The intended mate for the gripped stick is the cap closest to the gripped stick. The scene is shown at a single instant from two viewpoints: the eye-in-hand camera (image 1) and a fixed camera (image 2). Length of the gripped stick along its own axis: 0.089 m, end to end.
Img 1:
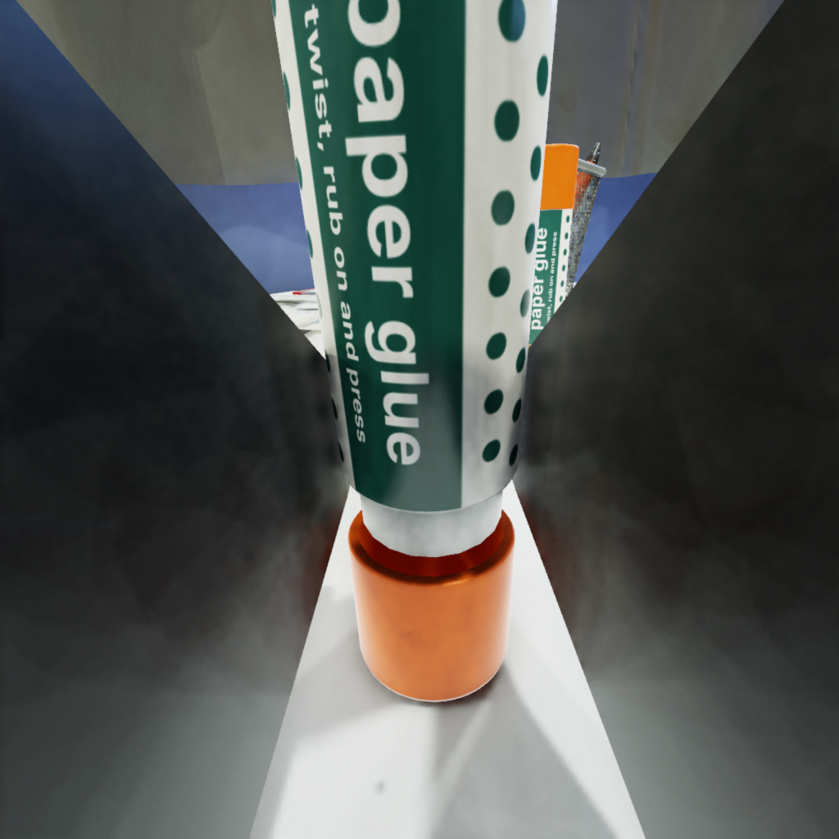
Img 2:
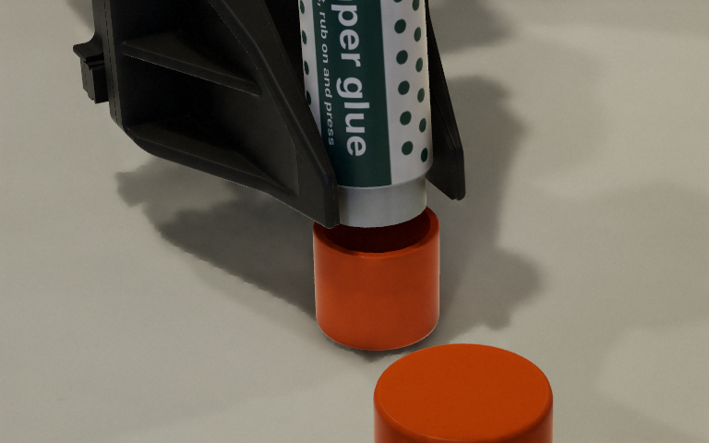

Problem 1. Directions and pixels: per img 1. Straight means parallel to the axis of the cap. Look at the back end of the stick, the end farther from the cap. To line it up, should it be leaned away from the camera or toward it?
Away
